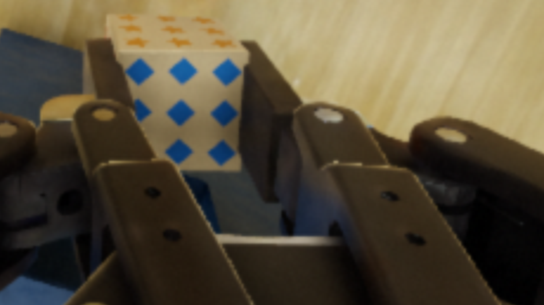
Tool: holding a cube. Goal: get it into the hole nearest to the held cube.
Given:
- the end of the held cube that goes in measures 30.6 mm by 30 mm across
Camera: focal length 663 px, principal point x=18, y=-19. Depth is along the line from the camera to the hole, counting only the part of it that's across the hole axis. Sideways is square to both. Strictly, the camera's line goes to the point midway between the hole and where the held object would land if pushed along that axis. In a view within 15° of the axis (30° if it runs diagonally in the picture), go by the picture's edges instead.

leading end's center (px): x=164, y=144
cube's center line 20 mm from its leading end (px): x=170, y=71
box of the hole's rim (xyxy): [96, 148, 229, 265]
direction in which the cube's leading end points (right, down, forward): [-0.03, 0.98, 0.22]
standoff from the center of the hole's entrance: 15 mm
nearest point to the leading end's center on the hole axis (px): x=176, y=156
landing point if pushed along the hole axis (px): x=146, y=189
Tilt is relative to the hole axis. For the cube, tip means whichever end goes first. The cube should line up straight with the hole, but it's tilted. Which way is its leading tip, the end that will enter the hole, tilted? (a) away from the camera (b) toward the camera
b
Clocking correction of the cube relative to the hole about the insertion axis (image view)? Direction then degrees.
CW 3.6 deg
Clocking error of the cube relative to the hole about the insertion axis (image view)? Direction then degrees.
CCW 3.6 deg
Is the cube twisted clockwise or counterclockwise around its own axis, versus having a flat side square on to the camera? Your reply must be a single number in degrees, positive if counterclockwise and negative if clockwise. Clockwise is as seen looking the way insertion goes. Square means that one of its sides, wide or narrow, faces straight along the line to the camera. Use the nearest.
12.4
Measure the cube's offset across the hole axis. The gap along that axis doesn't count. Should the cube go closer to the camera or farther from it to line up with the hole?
Closer
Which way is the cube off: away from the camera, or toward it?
away
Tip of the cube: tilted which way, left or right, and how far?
16.1° to the right
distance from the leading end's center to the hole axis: 5 mm
